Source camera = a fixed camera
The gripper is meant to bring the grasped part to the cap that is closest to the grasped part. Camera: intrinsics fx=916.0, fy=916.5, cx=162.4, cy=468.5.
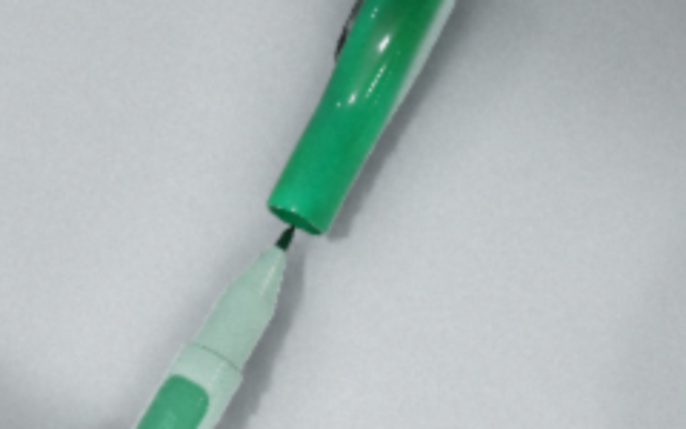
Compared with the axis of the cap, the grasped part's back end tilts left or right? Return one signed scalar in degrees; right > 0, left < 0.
-4
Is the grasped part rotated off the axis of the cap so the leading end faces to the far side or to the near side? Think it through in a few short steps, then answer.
If it were straight, the grasped part would be seen about 80° from end-on
It's seen about 66° from end-on
Its back end leans 80 - 66 = 14° to the near side, so its leading end points to the far side
Answer: Far side
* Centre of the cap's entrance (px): (295, 220)
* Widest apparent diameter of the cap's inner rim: 59 px
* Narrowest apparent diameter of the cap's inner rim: 11 px
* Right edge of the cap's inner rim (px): (321, 234)
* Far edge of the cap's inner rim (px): (292, 225)
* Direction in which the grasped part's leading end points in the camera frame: [0.51, -0.85, 0.12]
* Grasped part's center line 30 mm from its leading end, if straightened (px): (204, 400)
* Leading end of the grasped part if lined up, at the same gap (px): (294, 222)
